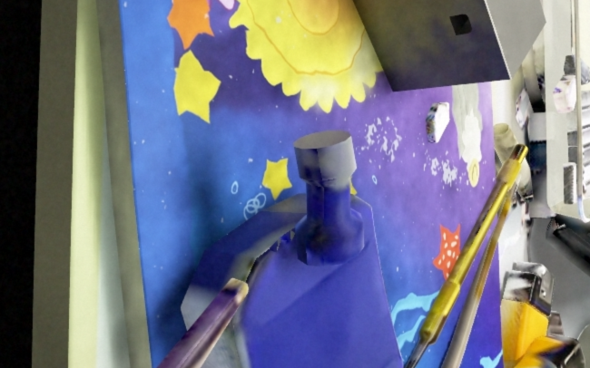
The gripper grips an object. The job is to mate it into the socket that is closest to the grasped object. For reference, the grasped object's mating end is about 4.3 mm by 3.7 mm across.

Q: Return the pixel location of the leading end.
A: [242, 282]
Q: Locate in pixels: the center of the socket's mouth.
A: [461, 24]
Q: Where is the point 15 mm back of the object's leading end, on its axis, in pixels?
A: [192, 352]
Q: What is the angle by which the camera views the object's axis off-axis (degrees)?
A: 65.7°
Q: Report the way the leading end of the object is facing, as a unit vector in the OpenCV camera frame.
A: [0.51, -0.64, 0.57]
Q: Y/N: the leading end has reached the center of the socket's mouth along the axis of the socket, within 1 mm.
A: No
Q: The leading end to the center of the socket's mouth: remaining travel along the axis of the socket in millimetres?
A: 88 mm
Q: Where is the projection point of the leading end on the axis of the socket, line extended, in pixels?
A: [264, 286]
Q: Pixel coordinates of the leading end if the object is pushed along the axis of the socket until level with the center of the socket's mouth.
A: [440, 29]
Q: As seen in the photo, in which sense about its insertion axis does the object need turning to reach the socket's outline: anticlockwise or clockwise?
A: anticlockwise
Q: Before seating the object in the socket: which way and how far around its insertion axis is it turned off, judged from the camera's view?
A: clockwise 16.0°
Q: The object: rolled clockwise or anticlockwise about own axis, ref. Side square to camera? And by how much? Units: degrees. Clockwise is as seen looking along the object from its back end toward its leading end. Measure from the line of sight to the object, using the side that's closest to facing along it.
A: Anticlockwise, 35.6°
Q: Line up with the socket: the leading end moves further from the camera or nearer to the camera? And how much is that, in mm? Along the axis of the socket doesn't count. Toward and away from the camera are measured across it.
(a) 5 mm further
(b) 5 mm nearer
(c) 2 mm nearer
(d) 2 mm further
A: b
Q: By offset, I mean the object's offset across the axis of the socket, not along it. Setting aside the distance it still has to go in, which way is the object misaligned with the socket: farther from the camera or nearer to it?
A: Farther
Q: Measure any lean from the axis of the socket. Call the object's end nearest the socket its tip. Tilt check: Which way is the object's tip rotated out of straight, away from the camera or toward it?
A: The tip is rotated 1.8° away from the camera.
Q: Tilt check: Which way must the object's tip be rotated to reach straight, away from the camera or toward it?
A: The tip must be rotated 1.8° toward the camera.
